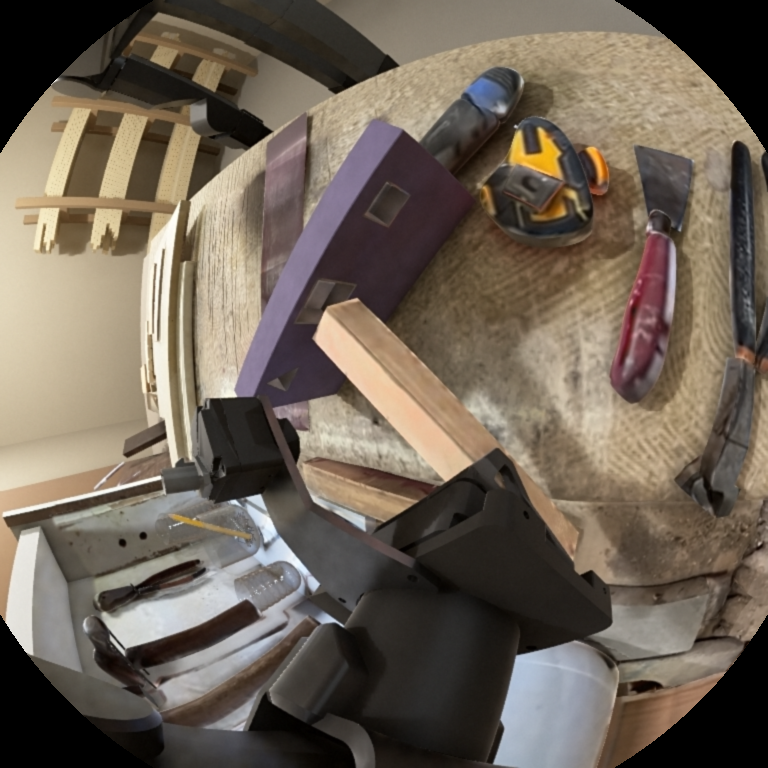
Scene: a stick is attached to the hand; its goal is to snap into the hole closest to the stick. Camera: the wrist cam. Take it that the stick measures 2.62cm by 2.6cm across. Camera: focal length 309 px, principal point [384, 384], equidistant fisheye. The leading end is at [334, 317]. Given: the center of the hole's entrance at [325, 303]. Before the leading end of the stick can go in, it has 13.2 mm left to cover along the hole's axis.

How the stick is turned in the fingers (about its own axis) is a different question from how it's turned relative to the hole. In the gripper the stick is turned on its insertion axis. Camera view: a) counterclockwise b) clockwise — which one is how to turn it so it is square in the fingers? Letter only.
b
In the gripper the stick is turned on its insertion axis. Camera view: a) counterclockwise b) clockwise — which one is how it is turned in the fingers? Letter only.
a
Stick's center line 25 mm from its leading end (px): [361, 346]
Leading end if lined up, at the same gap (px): [337, 316]
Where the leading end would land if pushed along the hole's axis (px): [323, 304]
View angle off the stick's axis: 65.7°
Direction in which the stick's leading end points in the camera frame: [-0.68, -0.72, 0.16]
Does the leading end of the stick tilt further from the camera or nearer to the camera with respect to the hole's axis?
Nearer
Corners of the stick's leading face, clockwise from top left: [327, 306], [357, 298], [341, 327], [312, 338]
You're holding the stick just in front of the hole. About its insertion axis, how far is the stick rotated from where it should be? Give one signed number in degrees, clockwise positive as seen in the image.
-11.2°
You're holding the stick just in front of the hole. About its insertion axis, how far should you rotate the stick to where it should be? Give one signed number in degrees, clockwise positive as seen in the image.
+11.2°
